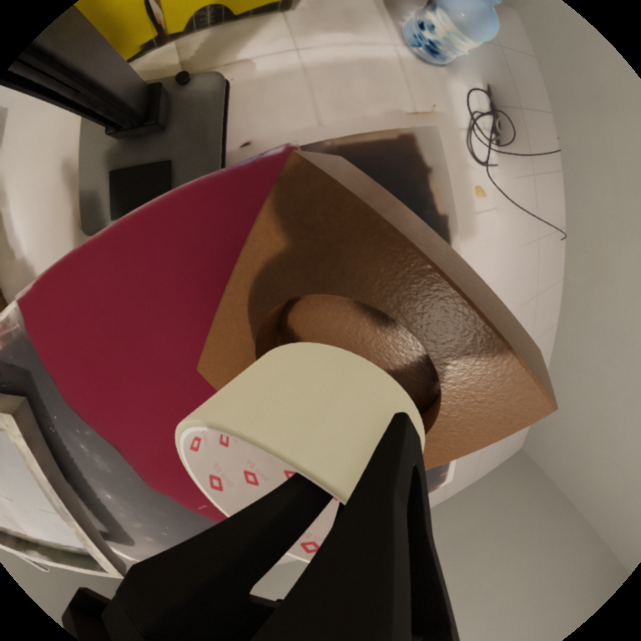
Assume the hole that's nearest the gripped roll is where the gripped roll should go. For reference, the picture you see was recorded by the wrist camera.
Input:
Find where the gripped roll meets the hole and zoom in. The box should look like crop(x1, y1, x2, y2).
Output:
crop(200, 170, 550, 520)
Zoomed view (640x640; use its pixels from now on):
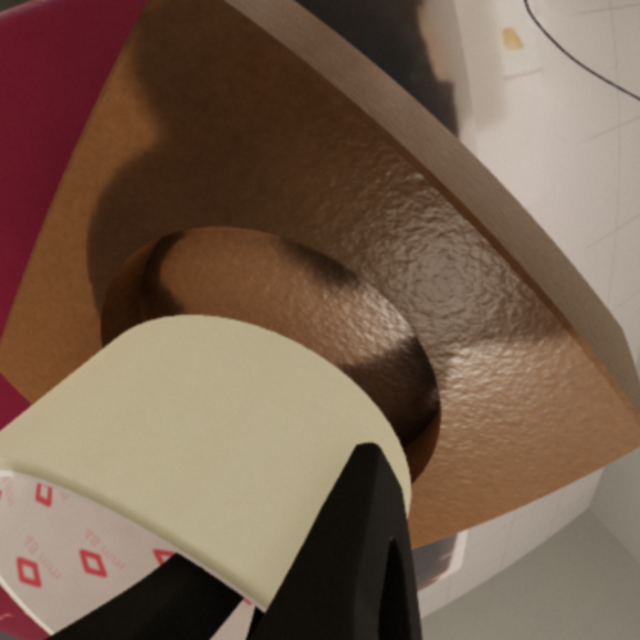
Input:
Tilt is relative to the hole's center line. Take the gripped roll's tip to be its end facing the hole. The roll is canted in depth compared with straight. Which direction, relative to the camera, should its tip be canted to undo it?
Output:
Toward the camera
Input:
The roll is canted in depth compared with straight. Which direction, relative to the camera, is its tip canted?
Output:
Away from the camera
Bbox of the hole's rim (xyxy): [101, 226, 441, 516]
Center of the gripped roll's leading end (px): (232, 472)
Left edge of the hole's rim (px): (102, 307)
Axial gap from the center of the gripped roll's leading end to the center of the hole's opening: 13.1 mm
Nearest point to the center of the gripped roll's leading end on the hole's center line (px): (228, 437)
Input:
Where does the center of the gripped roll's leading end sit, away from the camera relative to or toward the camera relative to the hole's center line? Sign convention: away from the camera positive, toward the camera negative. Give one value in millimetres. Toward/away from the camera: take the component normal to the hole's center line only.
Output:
+11.7
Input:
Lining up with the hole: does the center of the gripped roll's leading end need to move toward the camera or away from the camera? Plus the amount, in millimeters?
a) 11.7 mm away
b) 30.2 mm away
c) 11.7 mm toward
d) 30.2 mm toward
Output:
c
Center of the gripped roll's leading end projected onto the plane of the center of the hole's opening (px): (254, 436)
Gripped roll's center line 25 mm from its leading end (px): (183, 547)
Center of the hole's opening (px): (252, 400)
